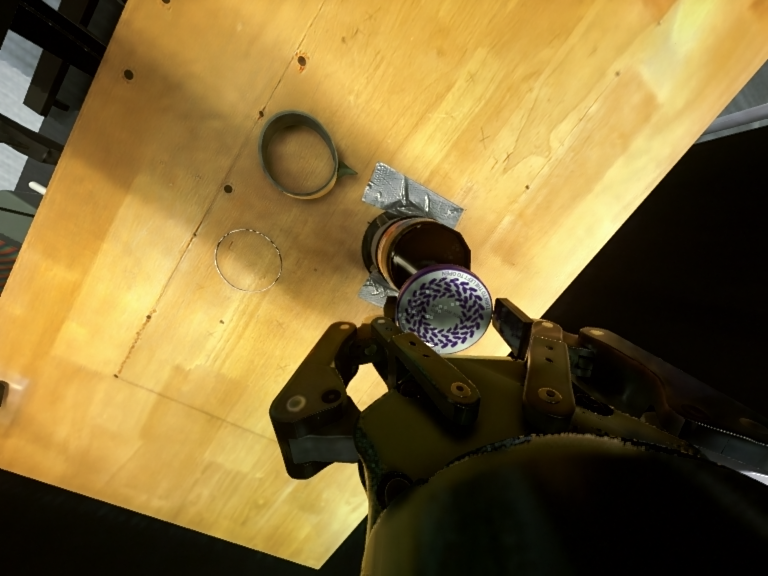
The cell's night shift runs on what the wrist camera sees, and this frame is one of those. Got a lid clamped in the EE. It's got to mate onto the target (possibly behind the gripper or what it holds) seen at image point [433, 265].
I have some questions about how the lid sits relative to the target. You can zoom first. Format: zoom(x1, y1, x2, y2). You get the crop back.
zoom(350, 140, 610, 400)
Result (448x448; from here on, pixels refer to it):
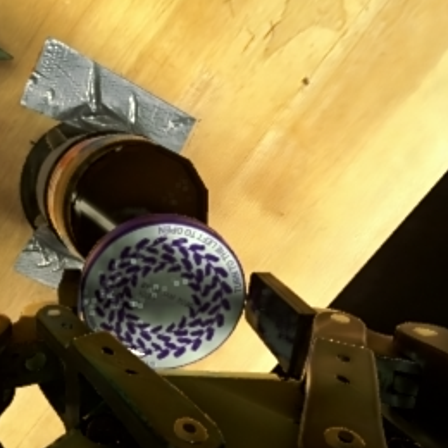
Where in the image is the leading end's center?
(158, 291)
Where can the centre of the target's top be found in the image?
(143, 215)
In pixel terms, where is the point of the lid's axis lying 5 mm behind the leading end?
(160, 296)
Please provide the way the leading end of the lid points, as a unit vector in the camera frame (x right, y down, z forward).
[0.07, -0.31, 0.95]
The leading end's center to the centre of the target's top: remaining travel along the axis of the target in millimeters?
13.9 mm
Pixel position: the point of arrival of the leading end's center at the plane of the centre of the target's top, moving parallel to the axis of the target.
(147, 281)
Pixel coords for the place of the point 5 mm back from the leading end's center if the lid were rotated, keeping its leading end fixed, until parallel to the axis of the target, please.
(162, 295)
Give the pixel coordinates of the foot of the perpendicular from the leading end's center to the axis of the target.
(153, 221)
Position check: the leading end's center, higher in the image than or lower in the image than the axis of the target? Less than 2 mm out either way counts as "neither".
Lower
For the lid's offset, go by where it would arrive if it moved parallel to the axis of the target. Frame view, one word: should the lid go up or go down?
up
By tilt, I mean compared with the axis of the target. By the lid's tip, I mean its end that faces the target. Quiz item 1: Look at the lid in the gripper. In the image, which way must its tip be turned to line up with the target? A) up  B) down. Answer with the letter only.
B
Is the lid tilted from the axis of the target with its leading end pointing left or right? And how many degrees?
Right, 9°
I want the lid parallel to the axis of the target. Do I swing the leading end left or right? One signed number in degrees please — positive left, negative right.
9
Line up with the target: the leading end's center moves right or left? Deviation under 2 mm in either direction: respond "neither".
Left
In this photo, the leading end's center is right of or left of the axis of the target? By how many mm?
Right, 3.7 mm
